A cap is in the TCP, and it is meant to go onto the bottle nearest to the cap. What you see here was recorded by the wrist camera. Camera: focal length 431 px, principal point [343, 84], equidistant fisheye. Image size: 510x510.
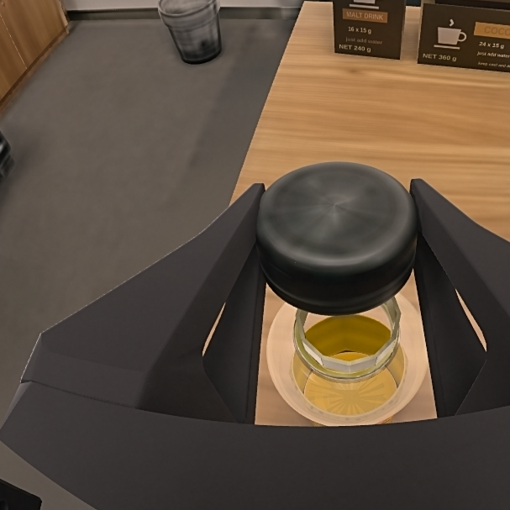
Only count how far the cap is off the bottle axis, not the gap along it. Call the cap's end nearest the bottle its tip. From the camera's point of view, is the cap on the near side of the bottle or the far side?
The far side.

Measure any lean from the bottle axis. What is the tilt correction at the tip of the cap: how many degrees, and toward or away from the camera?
14° away from the camera

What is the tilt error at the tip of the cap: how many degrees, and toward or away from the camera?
14° toward the camera

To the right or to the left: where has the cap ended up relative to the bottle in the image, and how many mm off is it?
To the left, 2 mm

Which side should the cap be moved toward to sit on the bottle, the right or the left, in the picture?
right
